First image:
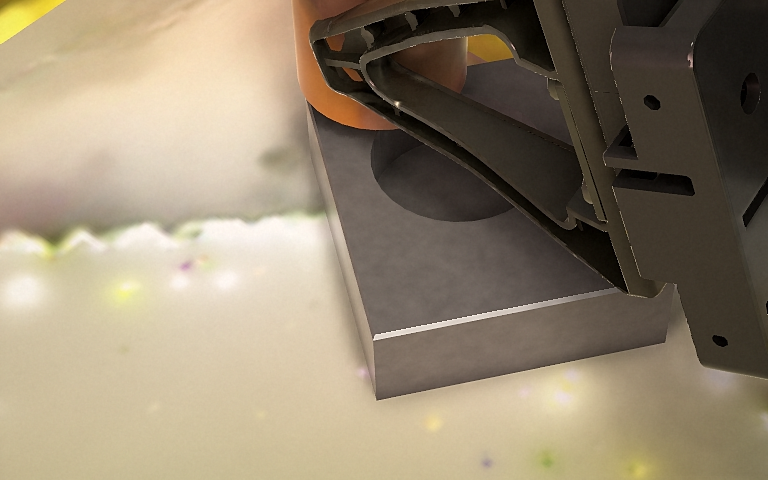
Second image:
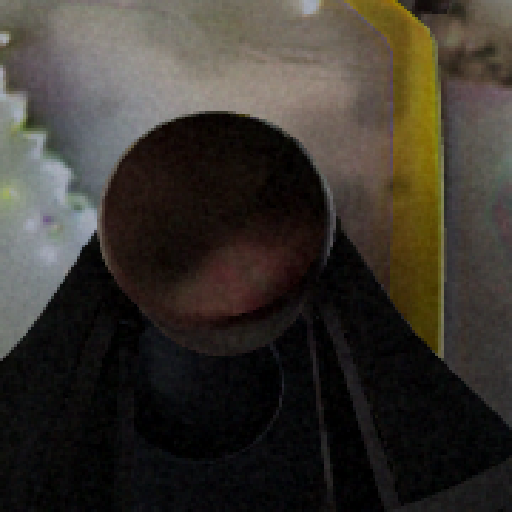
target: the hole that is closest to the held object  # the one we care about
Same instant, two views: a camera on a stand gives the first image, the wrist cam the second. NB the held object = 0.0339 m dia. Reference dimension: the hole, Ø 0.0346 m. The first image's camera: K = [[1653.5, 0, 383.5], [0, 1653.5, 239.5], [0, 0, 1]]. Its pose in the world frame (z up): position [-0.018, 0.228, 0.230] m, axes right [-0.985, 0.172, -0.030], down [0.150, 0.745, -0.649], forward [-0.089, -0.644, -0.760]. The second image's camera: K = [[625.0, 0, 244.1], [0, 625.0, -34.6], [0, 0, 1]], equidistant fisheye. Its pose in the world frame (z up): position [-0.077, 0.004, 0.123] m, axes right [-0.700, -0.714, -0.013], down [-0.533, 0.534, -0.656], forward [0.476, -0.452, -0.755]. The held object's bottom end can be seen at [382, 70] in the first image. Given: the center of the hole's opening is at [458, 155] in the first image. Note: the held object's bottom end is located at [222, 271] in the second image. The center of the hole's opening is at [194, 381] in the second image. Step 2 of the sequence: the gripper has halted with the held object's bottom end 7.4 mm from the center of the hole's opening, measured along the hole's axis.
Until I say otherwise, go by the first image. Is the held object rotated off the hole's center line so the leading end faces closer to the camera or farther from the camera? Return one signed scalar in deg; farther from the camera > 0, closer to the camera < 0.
-1
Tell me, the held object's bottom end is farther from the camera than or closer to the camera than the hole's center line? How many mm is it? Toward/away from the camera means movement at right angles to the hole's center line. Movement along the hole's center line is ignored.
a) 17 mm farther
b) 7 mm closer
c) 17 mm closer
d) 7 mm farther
a
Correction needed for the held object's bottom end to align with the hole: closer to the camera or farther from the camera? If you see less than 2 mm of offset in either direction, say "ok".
Closer
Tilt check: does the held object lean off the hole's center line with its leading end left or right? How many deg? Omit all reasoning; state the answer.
0°
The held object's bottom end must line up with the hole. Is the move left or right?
Right
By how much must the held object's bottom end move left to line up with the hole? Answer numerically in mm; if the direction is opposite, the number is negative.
-15
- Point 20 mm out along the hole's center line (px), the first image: [458, 82]
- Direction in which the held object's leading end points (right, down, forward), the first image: [0.02, 0.66, 0.75]
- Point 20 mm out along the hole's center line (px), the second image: [184, 375]
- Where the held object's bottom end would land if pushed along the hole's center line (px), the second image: [224, 279]
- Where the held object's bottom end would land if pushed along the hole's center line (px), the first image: [383, 96]
